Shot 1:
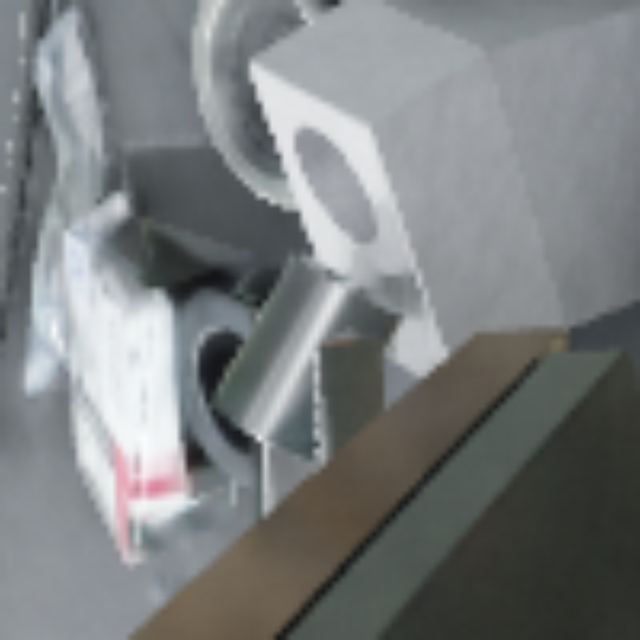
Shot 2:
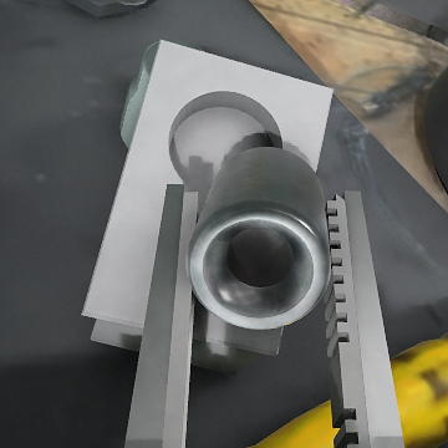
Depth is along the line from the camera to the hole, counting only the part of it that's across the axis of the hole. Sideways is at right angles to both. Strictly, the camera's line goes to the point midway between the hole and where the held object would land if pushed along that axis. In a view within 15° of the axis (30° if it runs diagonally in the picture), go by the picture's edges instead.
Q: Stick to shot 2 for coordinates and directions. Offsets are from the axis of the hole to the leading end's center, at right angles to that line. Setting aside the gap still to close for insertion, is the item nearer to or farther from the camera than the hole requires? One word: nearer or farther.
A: nearer
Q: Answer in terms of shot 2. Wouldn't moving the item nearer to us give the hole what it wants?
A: No
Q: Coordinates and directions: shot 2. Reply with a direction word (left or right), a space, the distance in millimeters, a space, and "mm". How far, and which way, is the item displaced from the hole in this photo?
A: right 14.7 mm
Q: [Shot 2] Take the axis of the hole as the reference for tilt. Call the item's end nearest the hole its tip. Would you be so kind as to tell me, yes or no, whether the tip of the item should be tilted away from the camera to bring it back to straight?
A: No
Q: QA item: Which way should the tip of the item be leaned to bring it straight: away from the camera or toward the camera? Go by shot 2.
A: The tip should be leaned 35° toward the camera.
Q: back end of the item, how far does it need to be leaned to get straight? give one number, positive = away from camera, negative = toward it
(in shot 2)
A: +35°
